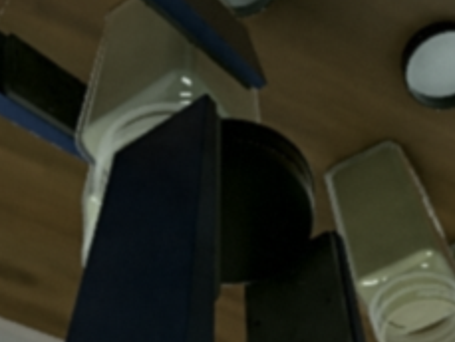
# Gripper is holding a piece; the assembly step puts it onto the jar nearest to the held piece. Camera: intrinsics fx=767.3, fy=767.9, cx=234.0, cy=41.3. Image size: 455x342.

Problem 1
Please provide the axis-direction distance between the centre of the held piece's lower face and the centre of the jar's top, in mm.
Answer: 5 mm

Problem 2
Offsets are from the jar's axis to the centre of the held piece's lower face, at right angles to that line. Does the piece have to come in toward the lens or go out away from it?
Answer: out

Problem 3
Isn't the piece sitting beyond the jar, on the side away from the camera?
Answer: No

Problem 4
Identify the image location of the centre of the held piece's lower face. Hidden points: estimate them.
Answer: (226, 187)

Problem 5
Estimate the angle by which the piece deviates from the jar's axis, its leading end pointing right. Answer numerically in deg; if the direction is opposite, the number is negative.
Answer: 3

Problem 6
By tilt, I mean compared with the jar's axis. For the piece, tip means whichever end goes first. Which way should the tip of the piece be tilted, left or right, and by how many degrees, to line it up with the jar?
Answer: Left, 3 degrees

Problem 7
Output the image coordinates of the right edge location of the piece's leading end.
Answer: (313, 190)

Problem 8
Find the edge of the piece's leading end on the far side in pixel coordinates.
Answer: (224, 250)

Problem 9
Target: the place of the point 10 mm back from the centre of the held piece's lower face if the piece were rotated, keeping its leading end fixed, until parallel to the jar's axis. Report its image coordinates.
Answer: (228, 214)

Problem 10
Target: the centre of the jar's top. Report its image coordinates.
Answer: (167, 196)

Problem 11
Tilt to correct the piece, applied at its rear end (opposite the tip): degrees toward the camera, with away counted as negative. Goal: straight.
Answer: 5°

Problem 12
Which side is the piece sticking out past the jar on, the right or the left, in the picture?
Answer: right

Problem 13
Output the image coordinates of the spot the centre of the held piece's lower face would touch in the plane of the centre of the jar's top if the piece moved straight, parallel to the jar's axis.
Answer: (226, 174)

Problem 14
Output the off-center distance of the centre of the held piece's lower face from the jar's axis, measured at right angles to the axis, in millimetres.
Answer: 16 mm
